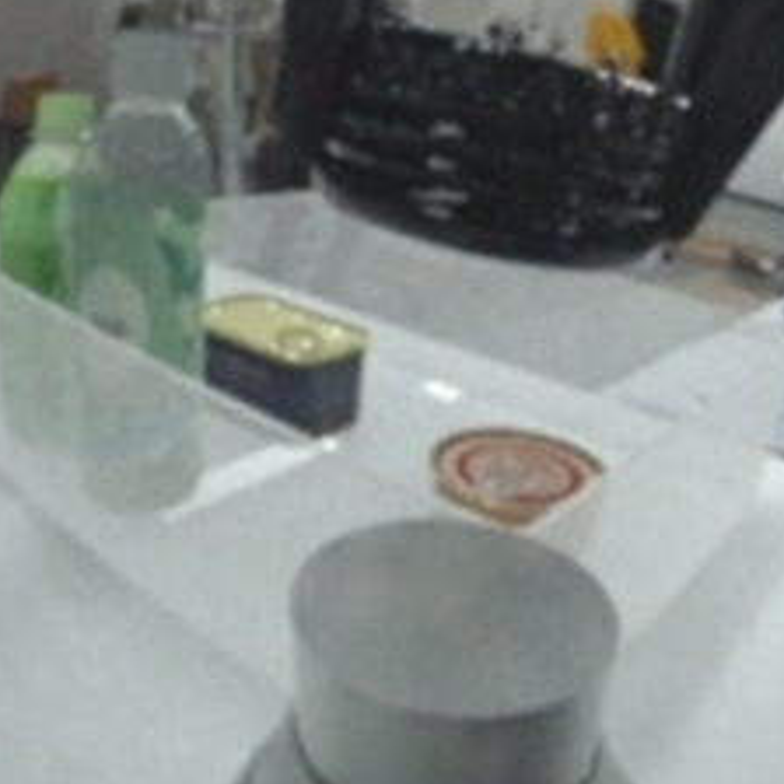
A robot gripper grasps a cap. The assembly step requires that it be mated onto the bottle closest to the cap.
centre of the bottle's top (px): (456, 601)
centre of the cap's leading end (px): (483, 223)
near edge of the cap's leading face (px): (474, 261)
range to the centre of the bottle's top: 8.6 cm
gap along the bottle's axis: 33.7 mm
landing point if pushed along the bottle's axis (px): (446, 499)
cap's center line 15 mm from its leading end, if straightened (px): (509, 86)
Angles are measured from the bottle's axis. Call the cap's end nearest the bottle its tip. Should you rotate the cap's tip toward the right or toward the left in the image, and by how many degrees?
Toward the right, 4°
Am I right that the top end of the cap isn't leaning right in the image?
No
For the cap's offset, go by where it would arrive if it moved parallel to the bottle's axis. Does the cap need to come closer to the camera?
Yes.
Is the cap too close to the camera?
No.
